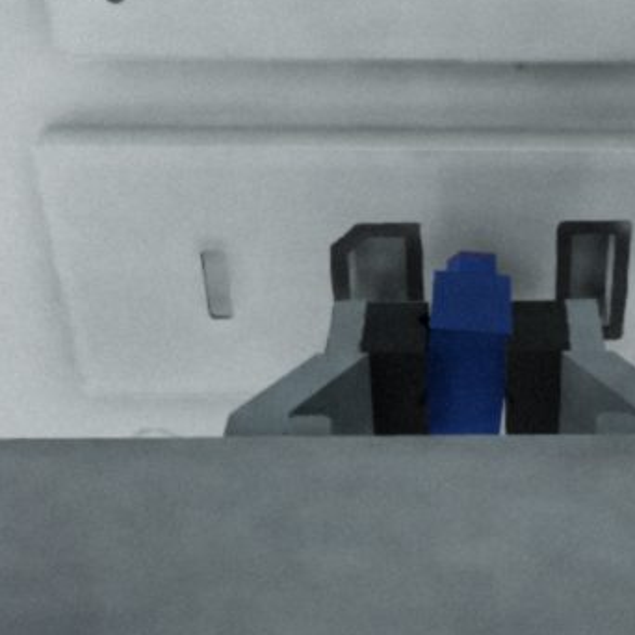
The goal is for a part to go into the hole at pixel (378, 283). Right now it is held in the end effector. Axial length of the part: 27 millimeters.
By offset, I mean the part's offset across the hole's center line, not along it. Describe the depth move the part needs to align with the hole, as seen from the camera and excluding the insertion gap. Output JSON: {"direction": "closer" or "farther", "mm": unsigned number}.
{"direction": "farther", "mm": 2.9}

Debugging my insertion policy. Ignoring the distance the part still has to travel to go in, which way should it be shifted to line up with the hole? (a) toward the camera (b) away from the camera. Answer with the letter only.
b

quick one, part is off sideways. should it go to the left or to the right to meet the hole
to the left
